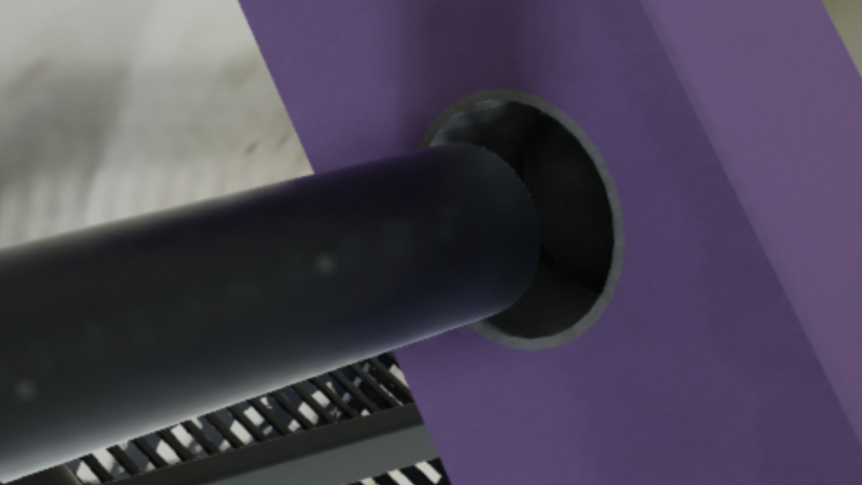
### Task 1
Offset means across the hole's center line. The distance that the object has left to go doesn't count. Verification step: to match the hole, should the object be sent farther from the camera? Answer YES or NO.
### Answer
NO
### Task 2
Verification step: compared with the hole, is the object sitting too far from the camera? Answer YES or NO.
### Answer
YES
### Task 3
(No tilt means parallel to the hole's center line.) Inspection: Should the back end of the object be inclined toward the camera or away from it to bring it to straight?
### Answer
The back end should be inclined 3° away from the camera.
